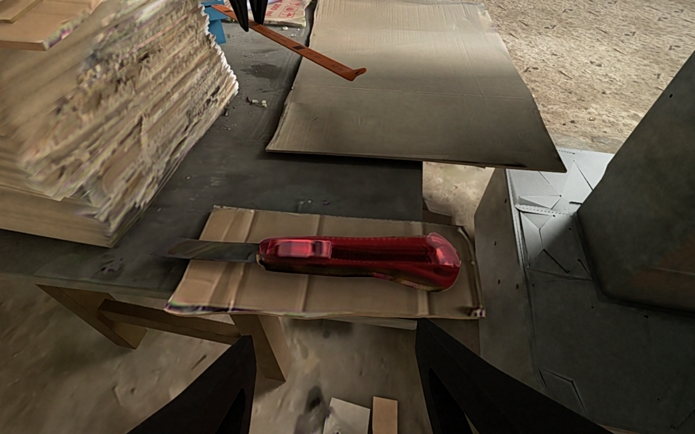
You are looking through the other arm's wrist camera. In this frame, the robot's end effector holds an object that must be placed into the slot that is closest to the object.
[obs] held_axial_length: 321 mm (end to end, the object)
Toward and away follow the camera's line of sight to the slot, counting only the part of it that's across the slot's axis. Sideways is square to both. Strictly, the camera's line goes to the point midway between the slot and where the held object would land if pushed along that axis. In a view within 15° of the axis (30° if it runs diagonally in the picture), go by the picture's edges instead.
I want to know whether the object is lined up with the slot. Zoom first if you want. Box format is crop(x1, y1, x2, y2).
crop(180, 0, 280, 100)
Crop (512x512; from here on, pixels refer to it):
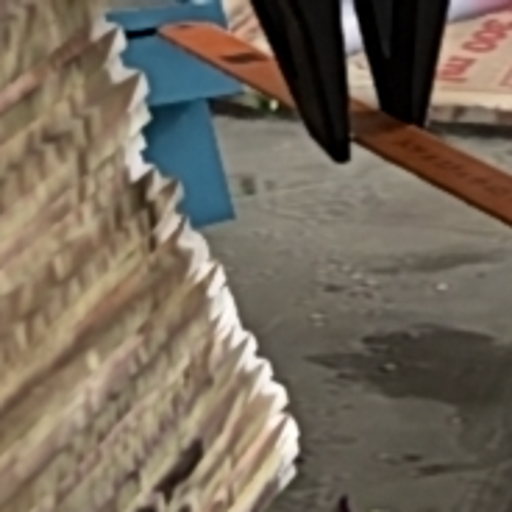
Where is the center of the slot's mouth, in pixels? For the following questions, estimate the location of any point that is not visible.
[148, 32]
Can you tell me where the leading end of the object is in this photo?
[178, 25]
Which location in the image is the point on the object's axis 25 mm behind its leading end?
[211, 41]
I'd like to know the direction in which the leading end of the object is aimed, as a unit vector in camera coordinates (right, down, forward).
[-0.55, -0.55, 0.63]
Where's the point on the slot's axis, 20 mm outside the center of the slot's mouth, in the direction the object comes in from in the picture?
[171, 29]
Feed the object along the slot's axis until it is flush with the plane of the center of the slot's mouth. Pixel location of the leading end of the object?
[157, 28]
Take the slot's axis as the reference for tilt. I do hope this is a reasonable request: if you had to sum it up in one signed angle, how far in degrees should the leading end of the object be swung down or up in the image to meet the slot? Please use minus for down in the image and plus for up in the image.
-9°
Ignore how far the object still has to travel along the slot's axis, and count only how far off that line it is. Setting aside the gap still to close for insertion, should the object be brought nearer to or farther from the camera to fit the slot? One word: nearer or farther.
nearer
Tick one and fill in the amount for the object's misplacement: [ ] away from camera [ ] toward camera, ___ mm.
Away from camera, 2 mm
